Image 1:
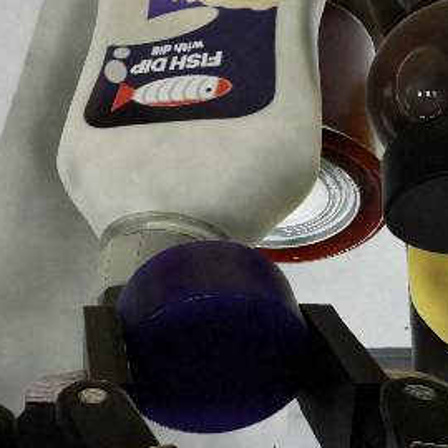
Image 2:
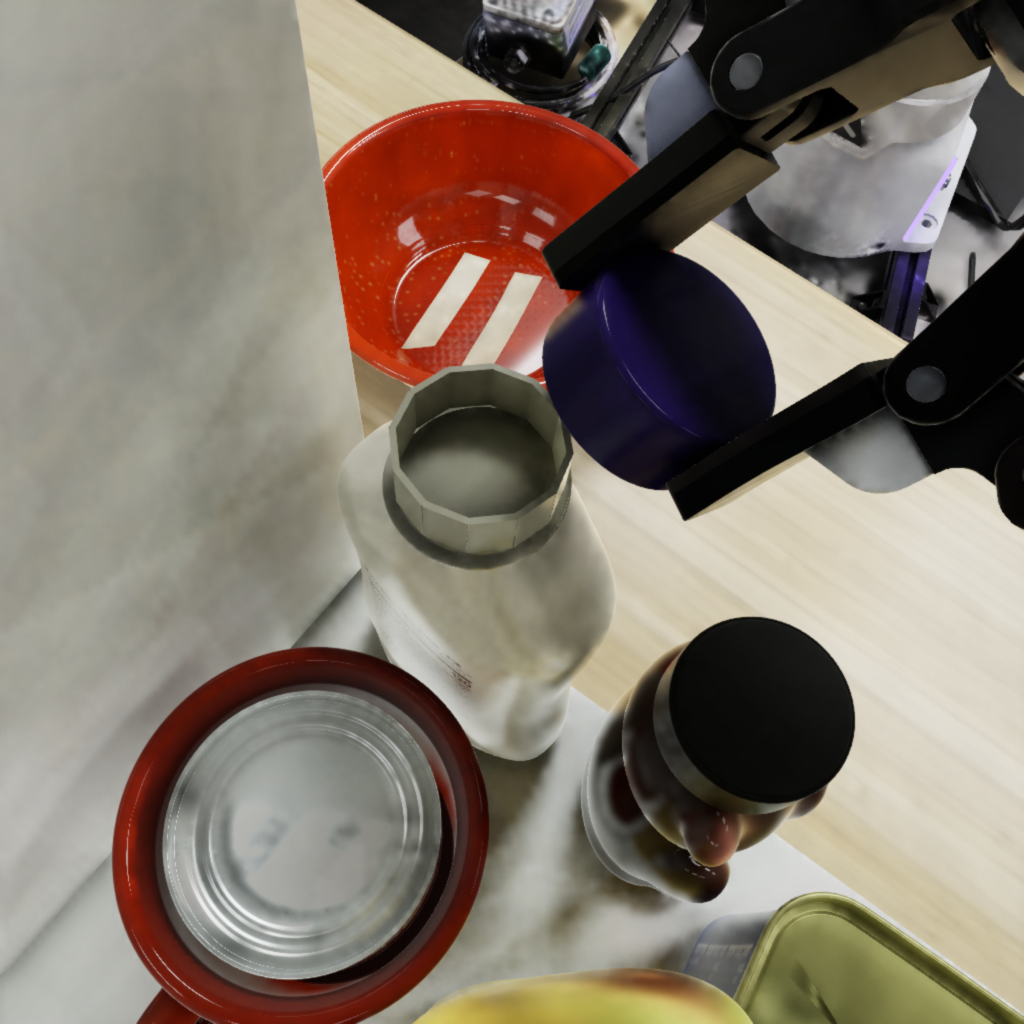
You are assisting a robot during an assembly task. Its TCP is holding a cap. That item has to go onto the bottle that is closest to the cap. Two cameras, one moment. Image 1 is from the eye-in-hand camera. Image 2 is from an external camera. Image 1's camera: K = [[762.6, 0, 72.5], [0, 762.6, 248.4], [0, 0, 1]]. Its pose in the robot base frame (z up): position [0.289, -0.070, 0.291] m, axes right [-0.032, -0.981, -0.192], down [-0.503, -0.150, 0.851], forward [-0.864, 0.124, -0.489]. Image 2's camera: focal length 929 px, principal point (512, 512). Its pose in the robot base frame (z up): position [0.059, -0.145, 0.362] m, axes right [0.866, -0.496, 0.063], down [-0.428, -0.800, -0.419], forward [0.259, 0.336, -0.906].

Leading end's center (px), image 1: (202, 314)
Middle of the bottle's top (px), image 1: (158, 313)
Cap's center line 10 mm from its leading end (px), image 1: (209, 344)
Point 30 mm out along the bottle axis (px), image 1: (141, 422)
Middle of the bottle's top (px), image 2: (481, 440)
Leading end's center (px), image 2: (633, 391)
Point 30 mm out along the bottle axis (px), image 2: (487, 352)
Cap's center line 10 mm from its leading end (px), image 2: (666, 364)
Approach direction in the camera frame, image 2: [-0.06, 0.42, 0.91]
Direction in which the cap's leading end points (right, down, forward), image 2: [-0.51, 0.38, 0.77]
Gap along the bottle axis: 12 mm
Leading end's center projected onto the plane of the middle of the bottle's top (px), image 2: (622, 422)
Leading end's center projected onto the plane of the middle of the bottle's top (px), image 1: (207, 269)
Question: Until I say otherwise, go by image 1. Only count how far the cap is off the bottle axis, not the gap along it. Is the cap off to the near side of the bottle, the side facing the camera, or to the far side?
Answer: near
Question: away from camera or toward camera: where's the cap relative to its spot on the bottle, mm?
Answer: toward camera, 27 mm
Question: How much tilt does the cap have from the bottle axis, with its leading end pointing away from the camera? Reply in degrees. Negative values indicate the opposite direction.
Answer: 24.3
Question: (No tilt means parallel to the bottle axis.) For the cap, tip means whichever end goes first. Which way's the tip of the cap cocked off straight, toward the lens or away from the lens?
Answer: Away
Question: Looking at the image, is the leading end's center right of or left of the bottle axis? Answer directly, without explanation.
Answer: Right
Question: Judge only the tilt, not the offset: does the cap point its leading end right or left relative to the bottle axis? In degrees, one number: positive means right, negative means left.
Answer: -12.4
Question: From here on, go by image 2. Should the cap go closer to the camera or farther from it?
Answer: Closer
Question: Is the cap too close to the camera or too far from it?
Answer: Too far
